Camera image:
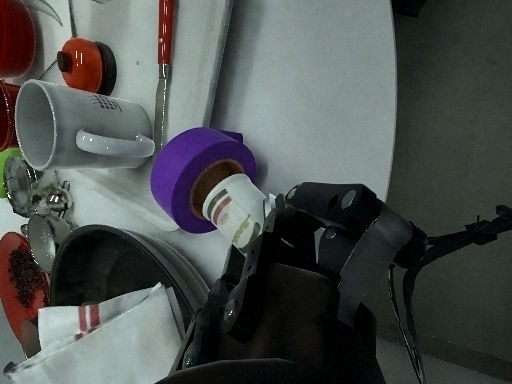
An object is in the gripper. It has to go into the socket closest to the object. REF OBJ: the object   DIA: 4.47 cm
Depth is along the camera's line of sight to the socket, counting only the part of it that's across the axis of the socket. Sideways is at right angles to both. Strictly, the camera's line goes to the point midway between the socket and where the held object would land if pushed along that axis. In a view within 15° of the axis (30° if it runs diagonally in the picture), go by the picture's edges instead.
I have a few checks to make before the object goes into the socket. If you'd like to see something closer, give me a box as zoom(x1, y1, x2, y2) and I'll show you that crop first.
zoom(160, 150, 280, 270)
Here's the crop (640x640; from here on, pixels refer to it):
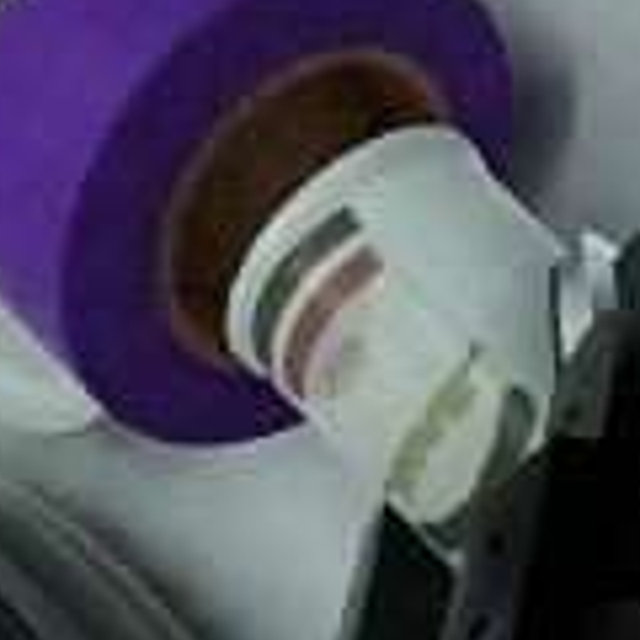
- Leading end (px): (353, 247)
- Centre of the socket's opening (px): (317, 216)
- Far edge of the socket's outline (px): (396, 275)
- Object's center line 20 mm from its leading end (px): (443, 339)
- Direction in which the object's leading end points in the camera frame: [-0.67, -0.62, 0.41]
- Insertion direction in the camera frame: [-0.69, -0.46, 0.56]
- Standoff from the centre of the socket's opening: 8 mm
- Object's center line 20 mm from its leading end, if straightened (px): (445, 316)
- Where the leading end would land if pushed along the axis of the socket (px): (318, 220)
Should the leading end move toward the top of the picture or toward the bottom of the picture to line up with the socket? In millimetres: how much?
0 mm
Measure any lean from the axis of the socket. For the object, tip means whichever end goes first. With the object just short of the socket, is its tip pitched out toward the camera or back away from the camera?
Out toward the camera
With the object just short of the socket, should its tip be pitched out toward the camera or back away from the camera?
Back away from the camera
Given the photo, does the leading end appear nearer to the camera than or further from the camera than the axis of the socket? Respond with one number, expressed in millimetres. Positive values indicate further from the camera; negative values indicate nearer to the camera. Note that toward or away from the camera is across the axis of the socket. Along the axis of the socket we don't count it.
+1
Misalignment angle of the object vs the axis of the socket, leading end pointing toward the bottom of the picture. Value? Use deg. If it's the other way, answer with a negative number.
-8
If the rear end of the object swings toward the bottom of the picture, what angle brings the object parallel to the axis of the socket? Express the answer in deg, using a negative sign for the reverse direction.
-8
